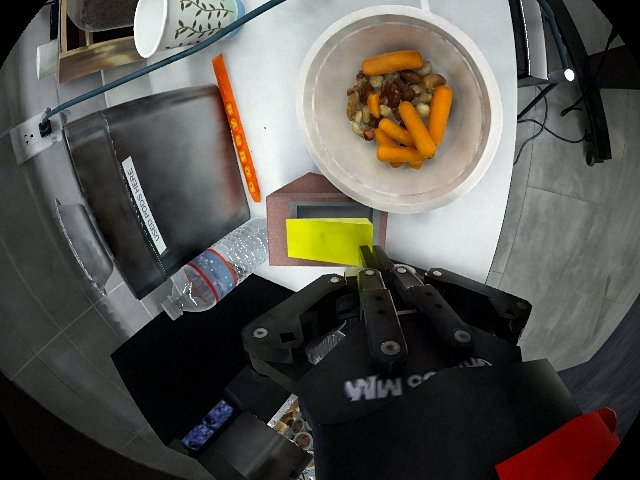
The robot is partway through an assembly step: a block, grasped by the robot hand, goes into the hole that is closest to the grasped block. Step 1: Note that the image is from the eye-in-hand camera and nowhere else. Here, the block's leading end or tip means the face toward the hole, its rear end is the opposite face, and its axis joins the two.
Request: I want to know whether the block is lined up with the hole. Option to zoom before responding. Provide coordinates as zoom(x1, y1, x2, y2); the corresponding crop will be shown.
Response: zoom(260, 130, 420, 290)
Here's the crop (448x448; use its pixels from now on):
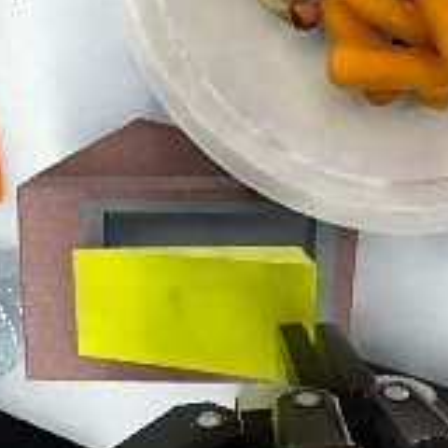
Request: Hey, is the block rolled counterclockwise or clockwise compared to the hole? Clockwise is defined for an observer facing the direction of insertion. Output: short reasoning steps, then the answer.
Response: Across its leading end, its midline runs from [75, 302] to [298, 299]
Matched to the hole, that would run from [75, 299] to [297, 302]
So it's rolled about 2° counterclockwise
Answer: counterclockwise
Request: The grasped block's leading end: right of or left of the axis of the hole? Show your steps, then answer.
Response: Leading end at [187, 301], hole at [210, 268]
Gap along the axis ≈ 31.8 mm
Pushed straight in, it lands at [184, 270]
Its miss has a component of 26.1 px left
Scale that way ≈ 3.17 px/mm
Offset = 26.1 / 3.17 = 8.2 mm
Answer: left
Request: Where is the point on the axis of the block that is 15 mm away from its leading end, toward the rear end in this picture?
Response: [188, 315]
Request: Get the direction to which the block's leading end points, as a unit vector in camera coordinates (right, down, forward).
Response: [0.00, -0.25, 0.97]
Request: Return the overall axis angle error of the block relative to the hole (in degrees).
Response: 4
